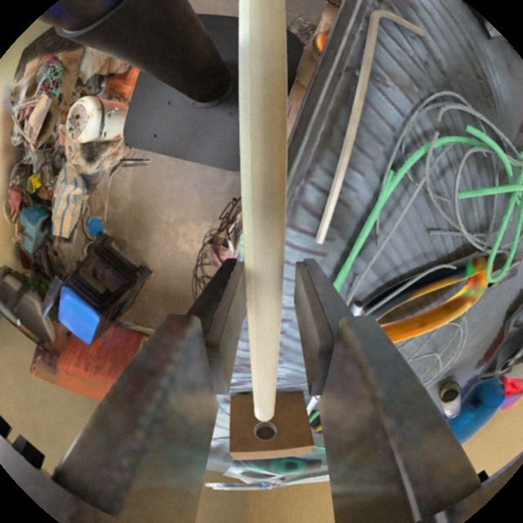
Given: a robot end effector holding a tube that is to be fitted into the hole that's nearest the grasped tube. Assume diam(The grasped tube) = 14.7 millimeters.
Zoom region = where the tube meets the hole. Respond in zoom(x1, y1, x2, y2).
zoom(220, 390, 320, 490)
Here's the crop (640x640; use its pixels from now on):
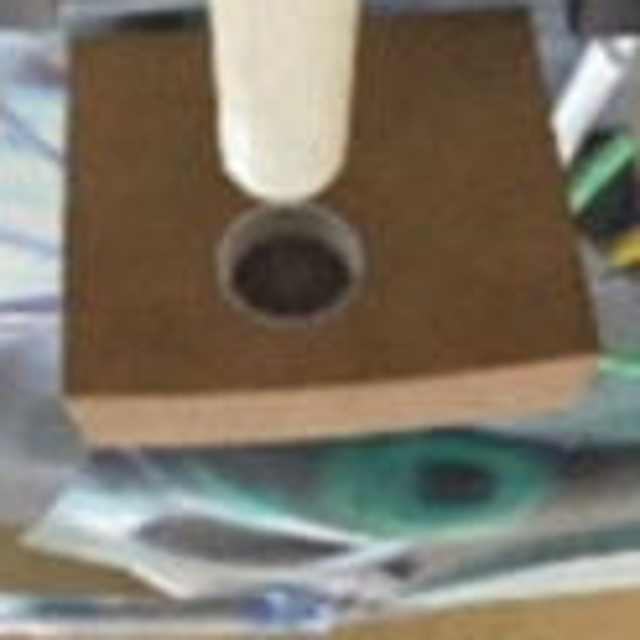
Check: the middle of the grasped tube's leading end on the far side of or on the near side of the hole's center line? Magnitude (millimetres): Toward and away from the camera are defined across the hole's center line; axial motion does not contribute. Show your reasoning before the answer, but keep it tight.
Leading end at [283, 150], hole at [289, 262]
Gap along the axis ≈ 57.8 mm
Pushed straight in, it lands at [289, 294]
Its miss has a component of 32.2 px to the near side
Scale that way ≈ 5.57 px/mm
Offset = 32.2 / 5.57 = 5.8 mm
Answer: near side, 5.8 mm
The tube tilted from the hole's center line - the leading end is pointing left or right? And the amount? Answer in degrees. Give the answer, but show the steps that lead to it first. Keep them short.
Leading end at [283, 150]
30 mm back along its center line: [283, 46]
If it were straight, that would be at [278, 38]
The difference has a component of 4.4 px right
At about 9.4 px/mm, that's 4.4 / 9.4 = 0.5 mm
Its back end leans asin(0.5 / 30) = 1° that way, so its leading end points left
Answer: left, 1°
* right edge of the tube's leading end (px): [344, 147]
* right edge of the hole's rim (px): [357, 258]
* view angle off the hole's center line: 20°
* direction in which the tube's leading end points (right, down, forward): [0.01, 0.88, 0.48]
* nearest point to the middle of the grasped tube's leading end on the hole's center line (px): [284, 110]
